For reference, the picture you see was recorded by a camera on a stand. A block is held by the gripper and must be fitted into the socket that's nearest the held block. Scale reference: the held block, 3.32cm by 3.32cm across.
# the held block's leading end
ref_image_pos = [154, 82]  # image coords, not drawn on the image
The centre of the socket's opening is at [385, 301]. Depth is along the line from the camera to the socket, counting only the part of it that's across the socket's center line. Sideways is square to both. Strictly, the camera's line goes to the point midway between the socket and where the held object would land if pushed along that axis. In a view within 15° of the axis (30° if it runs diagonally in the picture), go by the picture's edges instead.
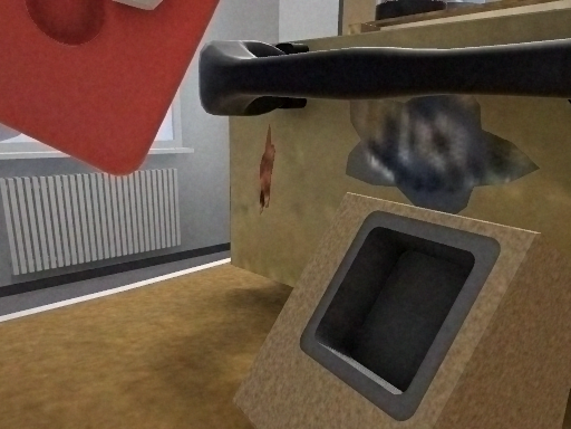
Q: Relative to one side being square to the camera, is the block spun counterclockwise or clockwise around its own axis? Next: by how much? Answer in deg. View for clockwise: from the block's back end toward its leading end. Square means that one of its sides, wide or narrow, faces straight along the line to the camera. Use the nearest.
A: 9° counterclockwise
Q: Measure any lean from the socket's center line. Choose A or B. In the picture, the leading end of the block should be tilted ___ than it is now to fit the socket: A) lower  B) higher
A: A
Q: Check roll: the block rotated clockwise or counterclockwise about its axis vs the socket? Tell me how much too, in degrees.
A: 2° clockwise
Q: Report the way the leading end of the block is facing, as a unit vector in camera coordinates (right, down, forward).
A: [0.74, 0.34, 0.59]
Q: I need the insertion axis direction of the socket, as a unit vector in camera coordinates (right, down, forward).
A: [0.71, 0.41, 0.58]
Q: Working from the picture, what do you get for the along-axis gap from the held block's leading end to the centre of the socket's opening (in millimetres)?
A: 73.6
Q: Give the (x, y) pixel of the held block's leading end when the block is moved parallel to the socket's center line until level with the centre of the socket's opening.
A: [406, 265]
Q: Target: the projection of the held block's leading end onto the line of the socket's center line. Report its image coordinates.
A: [123, 136]
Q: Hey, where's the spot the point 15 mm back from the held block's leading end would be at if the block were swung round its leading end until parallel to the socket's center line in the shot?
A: [67, 19]
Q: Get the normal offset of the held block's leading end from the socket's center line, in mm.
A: 10.4
